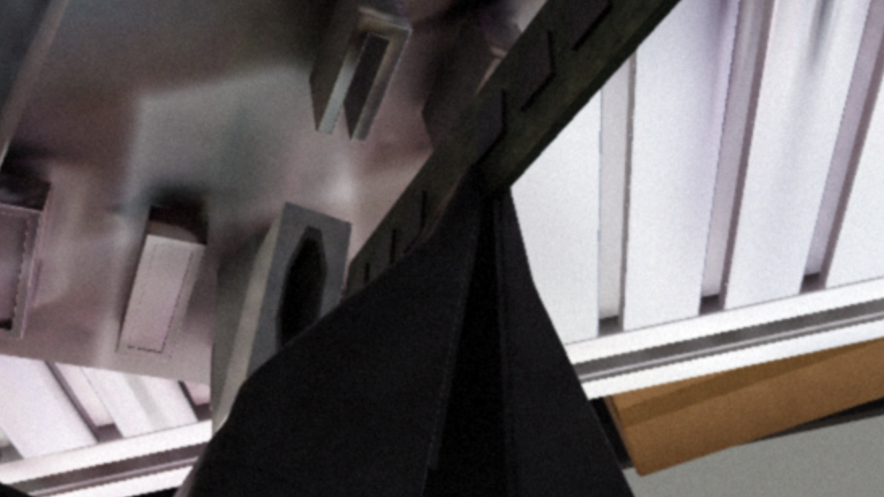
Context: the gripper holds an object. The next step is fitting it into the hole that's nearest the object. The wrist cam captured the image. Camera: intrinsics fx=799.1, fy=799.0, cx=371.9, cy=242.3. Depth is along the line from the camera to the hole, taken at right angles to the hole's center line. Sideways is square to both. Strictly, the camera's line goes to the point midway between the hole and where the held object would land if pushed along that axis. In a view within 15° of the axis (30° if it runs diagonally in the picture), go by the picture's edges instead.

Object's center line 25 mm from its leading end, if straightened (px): [385, 265]
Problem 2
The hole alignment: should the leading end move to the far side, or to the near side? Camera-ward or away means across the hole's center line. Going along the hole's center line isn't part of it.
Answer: Far side
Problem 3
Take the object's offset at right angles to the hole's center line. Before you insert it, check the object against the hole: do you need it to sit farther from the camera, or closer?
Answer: Farther
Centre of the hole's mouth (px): [301, 296]
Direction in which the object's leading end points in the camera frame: [-0.42, 0.55, 0.73]
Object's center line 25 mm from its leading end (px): [389, 261]
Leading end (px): [344, 316]
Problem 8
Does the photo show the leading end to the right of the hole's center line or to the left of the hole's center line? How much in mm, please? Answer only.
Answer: 11.5 mm right
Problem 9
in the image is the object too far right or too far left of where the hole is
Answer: too far right
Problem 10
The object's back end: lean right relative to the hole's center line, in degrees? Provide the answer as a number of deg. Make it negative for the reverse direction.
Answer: 1
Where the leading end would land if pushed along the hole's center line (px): [325, 341]
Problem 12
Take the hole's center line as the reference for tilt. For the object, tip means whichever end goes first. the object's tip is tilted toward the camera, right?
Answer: yes
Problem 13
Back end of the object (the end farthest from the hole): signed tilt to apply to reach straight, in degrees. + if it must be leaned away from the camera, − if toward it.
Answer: -4°
